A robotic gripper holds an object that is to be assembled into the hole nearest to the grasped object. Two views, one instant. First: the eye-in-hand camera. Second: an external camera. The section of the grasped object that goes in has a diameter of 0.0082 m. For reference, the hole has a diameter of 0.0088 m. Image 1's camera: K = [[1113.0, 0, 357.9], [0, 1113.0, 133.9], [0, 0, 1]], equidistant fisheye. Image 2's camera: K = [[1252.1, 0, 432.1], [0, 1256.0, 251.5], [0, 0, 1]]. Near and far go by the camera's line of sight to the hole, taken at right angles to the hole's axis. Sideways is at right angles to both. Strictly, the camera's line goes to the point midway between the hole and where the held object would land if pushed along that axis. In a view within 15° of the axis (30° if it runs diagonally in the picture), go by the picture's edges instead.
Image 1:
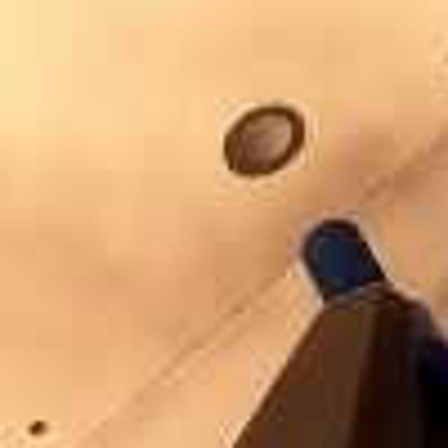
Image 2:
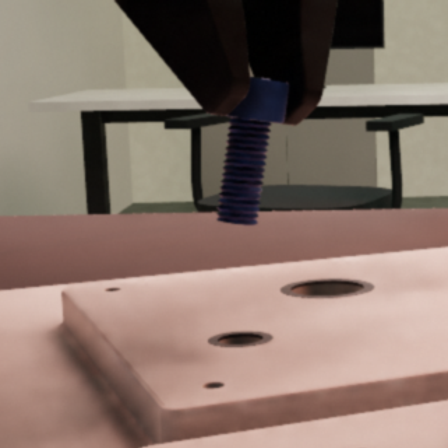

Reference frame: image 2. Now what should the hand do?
Swing the object's tail end 10 degrees left and 3 degrees closer to the camera, pivoting on its leading end. Then guide it straight in.
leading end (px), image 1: x=330, y=244
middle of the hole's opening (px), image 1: x=264, y=142
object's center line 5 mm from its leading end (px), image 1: x=342, y=267
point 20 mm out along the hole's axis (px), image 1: x=319, y=231
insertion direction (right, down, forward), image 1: [-0.41, -0.57, 0.71]
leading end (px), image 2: x=236, y=221
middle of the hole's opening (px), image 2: x=240, y=338
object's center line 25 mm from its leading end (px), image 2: x=253, y=92
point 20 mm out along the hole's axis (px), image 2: x=236, y=238
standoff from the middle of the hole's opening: 23.2 mm
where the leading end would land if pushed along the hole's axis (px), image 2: x=241, y=339
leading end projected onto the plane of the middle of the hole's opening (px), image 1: x=265, y=140
